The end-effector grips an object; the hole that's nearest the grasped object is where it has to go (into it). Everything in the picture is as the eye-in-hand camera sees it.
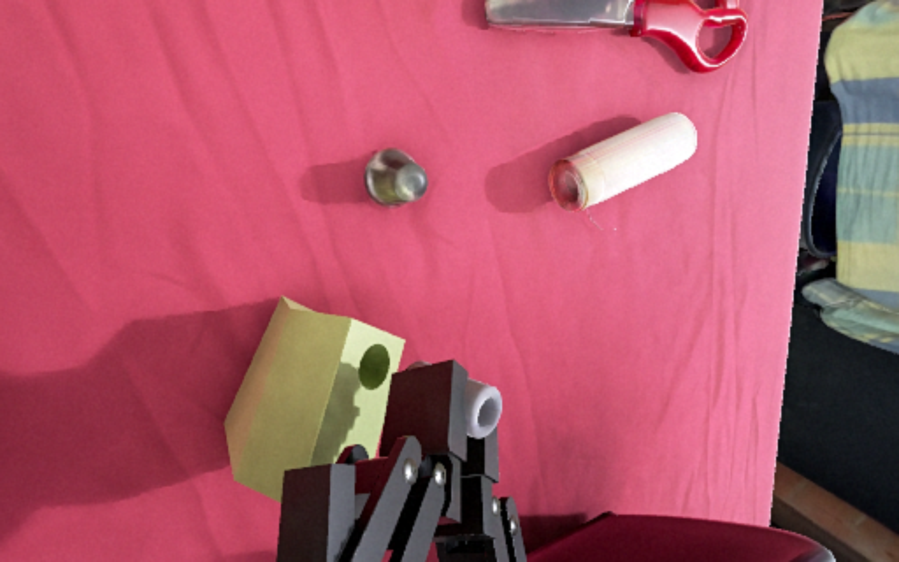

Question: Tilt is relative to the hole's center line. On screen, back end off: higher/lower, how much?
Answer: Lower, 7°

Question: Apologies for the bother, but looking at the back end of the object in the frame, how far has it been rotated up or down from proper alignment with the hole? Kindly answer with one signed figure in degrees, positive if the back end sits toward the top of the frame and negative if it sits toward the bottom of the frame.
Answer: -7°

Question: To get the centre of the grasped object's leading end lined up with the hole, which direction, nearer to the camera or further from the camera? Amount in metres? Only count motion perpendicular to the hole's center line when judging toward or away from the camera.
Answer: 0.002 m further

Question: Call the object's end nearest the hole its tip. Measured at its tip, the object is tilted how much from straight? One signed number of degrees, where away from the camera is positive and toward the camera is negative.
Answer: +8°

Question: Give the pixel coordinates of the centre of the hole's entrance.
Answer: (374, 366)

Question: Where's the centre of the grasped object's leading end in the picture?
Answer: (414, 382)

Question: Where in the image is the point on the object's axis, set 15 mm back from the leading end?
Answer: (456, 400)

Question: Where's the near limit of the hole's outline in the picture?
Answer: (359, 363)

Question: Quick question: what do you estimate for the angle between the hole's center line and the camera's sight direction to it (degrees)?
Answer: 50

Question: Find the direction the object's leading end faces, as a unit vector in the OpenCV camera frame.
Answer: [-0.73, -0.14, 0.67]

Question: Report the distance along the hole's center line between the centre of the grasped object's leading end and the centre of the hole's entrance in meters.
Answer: 0.016 m

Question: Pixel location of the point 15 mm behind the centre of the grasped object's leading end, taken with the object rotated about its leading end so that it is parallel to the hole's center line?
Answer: (462, 393)

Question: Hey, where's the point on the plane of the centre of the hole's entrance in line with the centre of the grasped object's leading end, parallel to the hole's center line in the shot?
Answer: (368, 371)
